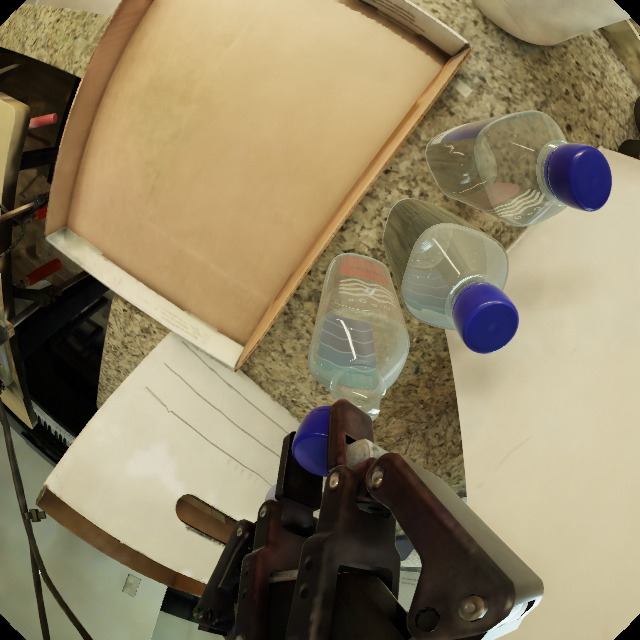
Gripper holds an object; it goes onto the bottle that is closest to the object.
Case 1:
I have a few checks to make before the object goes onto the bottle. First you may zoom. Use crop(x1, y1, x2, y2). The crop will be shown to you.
crop(290, 350, 440, 500)
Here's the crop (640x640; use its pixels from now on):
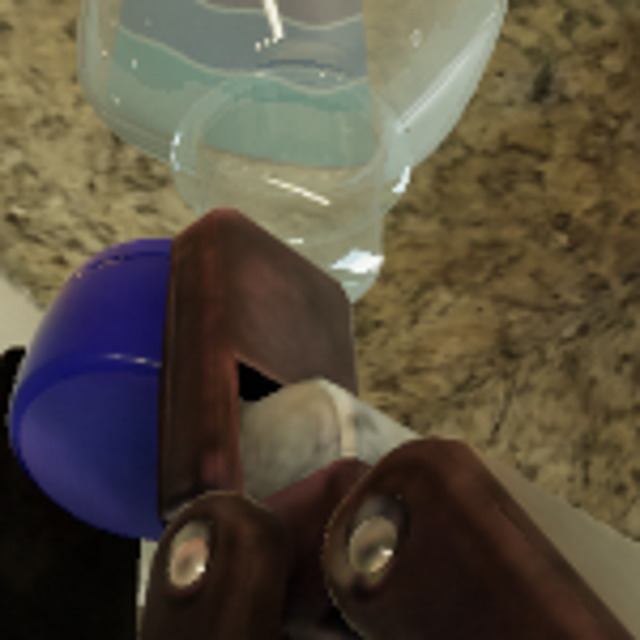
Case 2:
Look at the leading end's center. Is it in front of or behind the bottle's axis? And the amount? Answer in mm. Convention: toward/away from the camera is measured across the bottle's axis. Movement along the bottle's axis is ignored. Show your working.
Leading end at (177, 330), bottle at (291, 262)
Gap along the axis ≈ 14.5 mm
Pushed straight on, it lands at (185, 242)
Its miss has a component of 16.9 px toward the viewer
Scale that way ≈ 5.38 px/mm
Offset = 16.9 / 5.38 = 3.1 mm
So: in front, 3.1 mm
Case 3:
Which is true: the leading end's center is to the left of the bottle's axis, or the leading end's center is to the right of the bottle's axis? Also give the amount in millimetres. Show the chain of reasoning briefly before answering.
Leading end at (177, 330), bottle at (291, 262)
Gap along the axis ≈ 14.5 mm
Pushed straight on, it lands at (185, 242)
Its miss has a component of 106.8 px to the left
Scale that way ≈ 7.98 px/mm
Offset = 106.8 / 7.98 = 13.4 mm
So: left, 13.4 mm
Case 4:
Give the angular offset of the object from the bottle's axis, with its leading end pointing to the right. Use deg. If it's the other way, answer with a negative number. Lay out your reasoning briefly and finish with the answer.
Leading end at (177, 330)
20 mm back along its center line: (141, 449)
If it were straight, that would be at (164, 471)
The difference has a component of 23.4 px to the left
At about 9.52 px/mm, that's 23.4 / 9.52 = 2.5 mm
Its tail end leans asin(2.5 / 20) = 7° that way, so its leading end points to the right
So: 7
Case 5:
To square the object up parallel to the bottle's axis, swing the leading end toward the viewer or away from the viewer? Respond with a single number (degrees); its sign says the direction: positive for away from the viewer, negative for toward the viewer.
-10
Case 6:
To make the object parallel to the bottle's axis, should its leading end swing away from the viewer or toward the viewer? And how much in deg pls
toward, 10 degrees
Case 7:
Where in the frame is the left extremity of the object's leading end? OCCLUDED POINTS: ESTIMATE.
(58, 314)
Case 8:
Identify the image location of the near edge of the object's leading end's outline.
(181, 233)
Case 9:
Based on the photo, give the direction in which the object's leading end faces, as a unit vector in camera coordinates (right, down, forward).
[0.22, -0.34, 0.91]
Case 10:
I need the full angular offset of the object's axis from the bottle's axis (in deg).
12 degrees
